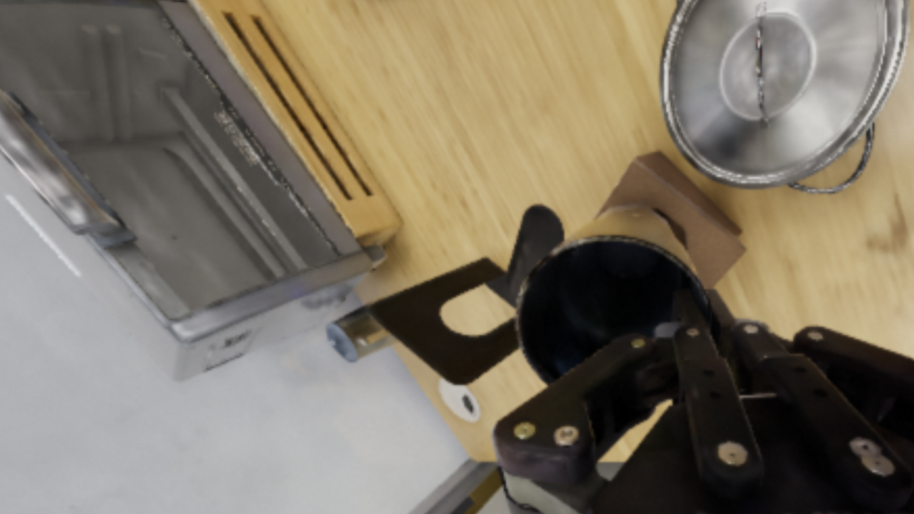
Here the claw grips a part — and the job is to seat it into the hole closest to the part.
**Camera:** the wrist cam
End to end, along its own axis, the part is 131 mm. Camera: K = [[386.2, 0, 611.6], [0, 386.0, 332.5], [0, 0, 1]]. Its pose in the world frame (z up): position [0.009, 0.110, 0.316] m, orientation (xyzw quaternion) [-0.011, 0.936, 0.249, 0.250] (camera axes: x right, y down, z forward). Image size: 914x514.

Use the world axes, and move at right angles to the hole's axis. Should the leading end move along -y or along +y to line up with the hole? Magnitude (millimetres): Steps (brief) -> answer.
Move right ≈ 10.1 mm, along [-0.90, 0.18, -0.39]
Move farther from the camera ≈ 7.4 mm, along [0.17, 0.98, 0.07]
y: 10.1 × 0.18 + 7.4 × 0.98 = 9.1 mm
Final answer: +y, 9.1 mm
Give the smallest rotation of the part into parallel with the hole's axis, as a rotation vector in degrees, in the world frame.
[0, -1, 0]
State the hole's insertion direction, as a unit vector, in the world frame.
[0.39, 0.00, -0.92]
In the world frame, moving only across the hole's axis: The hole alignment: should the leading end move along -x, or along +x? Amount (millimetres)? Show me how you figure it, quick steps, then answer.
Move right ≈ 10.1 mm, along [-0.90, 0.18, -0.39]
Move farther from the camera ≈ 7.4 mm, along [0.17, 0.98, 0.07]
x: 10.1 × -0.9 + 7.4 × 0.17 = -7.8 mm
Final answer: -x, 7.8 mm
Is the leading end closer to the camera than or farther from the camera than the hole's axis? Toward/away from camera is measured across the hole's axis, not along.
closer
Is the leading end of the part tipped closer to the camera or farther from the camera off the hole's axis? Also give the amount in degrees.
0 degrees
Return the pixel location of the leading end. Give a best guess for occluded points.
x=631, y=242
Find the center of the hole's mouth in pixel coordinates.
x=645, y=253
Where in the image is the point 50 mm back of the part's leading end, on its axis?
x=626, y=266
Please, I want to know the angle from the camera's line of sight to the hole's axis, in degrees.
17 degrees
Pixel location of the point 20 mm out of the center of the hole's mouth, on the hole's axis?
x=645, y=262
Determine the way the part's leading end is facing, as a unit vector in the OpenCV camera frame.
[0.10, -0.48, 0.87]
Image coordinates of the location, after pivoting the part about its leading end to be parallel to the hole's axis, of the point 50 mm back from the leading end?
x=627, y=267
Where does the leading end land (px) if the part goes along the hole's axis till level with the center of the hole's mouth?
x=632, y=241
